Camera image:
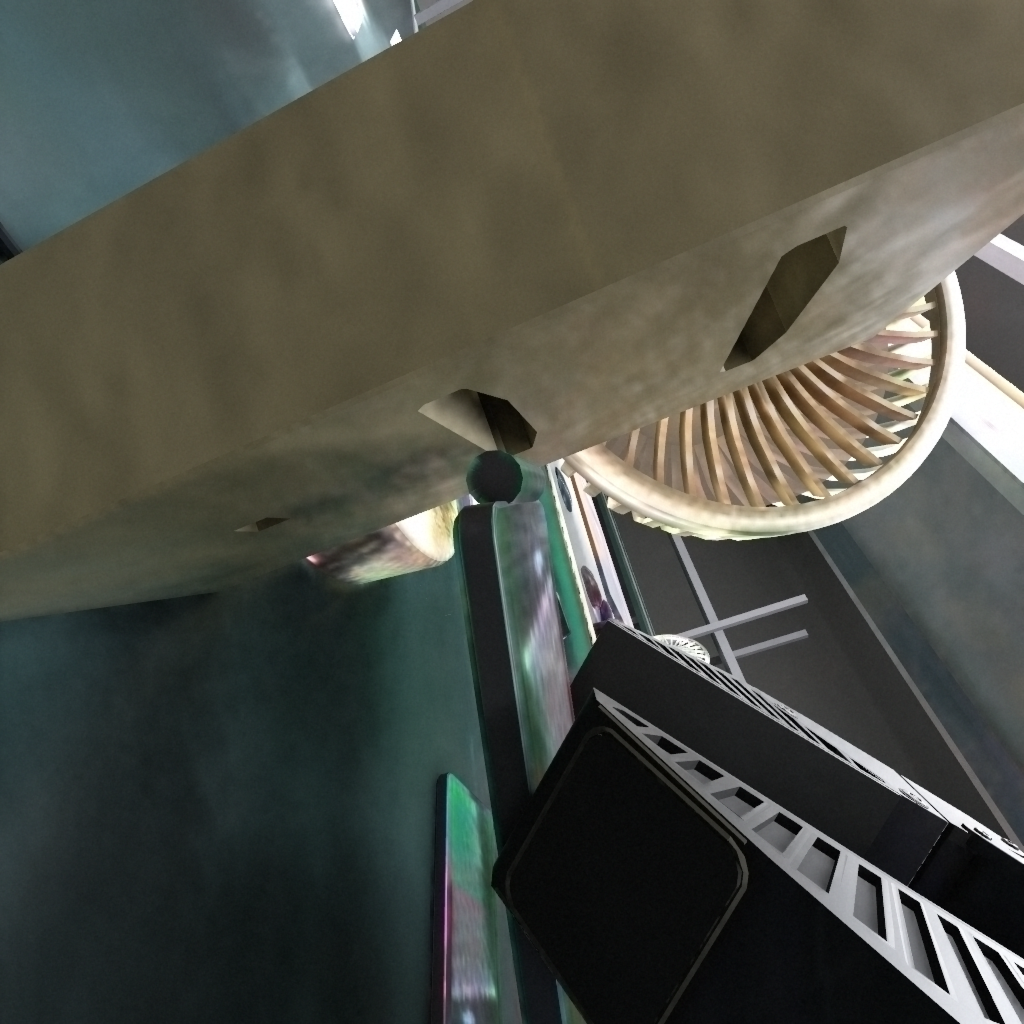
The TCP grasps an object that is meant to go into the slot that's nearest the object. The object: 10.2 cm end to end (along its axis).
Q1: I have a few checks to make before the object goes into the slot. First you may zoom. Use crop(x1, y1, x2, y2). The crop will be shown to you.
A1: crop(200, 260, 750, 810)
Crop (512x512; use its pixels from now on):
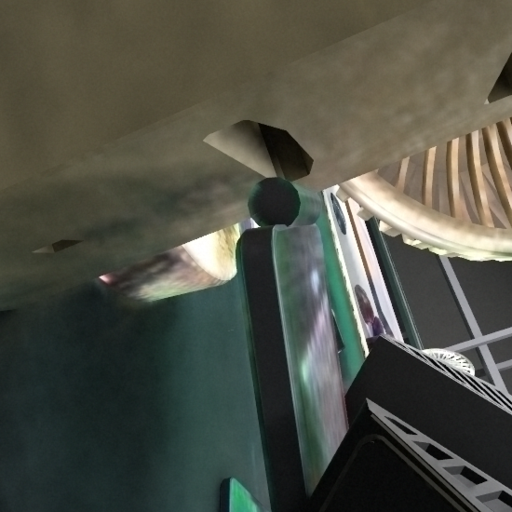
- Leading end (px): [286, 182]
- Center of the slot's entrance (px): [276, 157]
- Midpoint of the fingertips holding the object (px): [327, 413]
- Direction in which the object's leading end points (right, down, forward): [-0.14, -0.99, 0.00]
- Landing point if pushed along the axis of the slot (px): [277, 157]
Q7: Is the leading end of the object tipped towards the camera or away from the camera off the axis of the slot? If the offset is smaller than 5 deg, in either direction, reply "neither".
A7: Towards
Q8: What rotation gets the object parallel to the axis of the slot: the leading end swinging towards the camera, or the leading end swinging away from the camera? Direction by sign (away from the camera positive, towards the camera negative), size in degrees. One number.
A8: 6
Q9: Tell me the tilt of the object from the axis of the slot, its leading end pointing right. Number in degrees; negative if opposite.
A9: 11
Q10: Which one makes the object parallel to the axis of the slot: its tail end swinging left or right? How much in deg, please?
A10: 11 deg right
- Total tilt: 13 deg
